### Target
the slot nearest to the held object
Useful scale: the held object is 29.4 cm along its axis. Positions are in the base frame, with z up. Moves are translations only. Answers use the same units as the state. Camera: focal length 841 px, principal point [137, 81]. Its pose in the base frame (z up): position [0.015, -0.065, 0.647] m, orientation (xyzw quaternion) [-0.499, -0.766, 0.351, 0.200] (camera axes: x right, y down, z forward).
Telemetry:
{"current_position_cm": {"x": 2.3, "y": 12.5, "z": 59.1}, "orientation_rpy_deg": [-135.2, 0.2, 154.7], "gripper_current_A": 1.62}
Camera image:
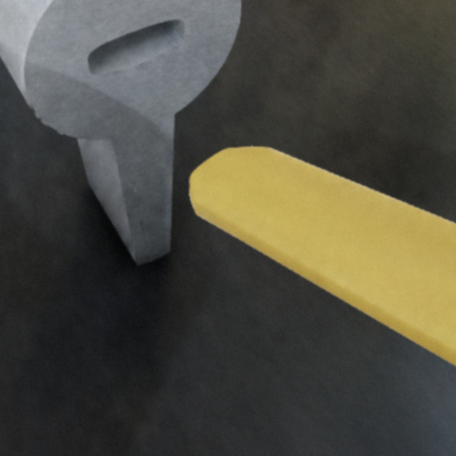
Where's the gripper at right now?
{"x": 2.3, "y": 12.5, "z": 59.1}
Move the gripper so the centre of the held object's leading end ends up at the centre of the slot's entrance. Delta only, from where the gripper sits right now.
{"x": -2.2, "y": -2.6, "z": 0.5}
